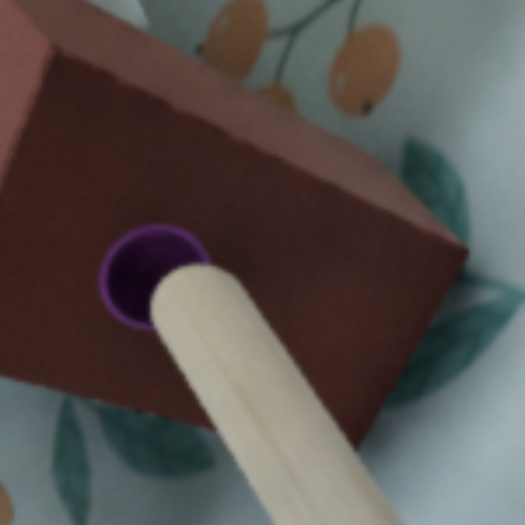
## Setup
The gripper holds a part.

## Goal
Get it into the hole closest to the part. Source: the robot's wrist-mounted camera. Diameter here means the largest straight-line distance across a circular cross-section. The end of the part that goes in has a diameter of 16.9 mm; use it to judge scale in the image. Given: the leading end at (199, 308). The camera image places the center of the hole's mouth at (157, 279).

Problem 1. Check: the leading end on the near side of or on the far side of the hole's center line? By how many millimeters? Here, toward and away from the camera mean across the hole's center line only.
Near side, 6.2 mm
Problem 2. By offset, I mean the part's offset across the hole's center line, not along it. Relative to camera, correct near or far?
Far
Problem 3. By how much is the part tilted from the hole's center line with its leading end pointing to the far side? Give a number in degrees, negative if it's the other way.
9.4
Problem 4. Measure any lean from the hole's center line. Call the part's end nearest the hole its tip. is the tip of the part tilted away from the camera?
yes
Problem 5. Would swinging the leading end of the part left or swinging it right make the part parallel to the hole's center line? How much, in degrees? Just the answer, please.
Left, 5.0°
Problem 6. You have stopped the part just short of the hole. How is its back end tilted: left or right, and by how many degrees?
Left, 5.0°
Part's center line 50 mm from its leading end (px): (304, 469)
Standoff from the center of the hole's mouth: 19.1 mm
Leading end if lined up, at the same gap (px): (209, 339)
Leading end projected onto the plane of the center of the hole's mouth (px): (146, 247)
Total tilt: 10.7°
